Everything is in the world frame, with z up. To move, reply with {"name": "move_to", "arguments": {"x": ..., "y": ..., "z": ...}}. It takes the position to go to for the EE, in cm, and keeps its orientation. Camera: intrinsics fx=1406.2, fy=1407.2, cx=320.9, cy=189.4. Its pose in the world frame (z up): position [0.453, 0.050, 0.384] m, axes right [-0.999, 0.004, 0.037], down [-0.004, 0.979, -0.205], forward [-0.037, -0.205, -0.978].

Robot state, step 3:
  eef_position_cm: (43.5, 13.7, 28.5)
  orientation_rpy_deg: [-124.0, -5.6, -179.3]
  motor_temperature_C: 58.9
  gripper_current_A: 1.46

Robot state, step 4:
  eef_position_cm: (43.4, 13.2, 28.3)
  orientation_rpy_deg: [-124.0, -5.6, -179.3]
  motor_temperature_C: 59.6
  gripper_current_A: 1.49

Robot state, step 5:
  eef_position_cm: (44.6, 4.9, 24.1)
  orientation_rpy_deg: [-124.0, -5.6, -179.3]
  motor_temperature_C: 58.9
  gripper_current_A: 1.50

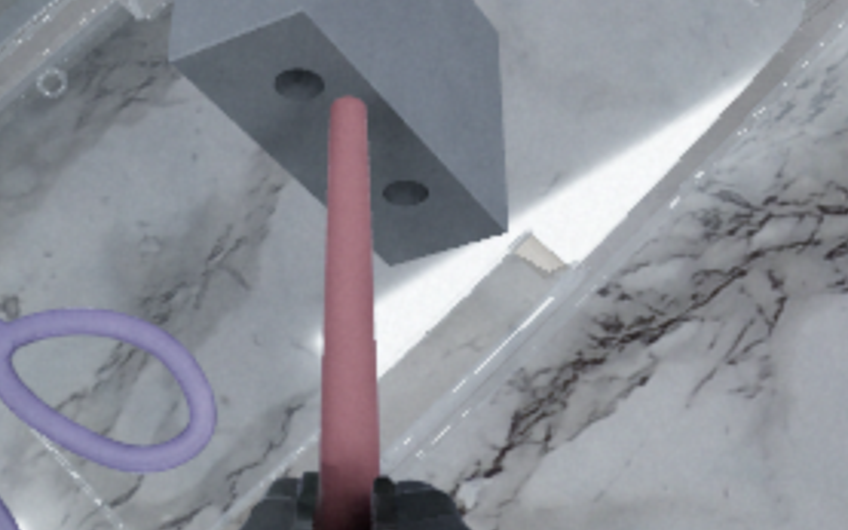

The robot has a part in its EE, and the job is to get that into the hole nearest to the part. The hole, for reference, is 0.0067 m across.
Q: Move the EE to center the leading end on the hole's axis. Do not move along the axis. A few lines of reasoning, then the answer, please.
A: Now at (44.6, 4.9, 24.1)
Move by (0.6, 0.1, -0.3)
x: 44.6 + 0.6 = 45.2
y: 4.9 + 0.1 = 5.0
z: 24.1 - 0.3 = 23.8
Answer: {"name": "move_to", "arguments": {"x": 45.2, "y": 5.0, "z": 23.8}}
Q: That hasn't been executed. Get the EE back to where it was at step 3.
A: {"name": "move_to", "arguments": {"x": 43.5, "y": 13.7, "z": 28.5}}
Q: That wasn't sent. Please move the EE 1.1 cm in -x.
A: {"name": "move_to", "arguments": {"x": 43.5, "y": 4.9, "z": 24.1}}
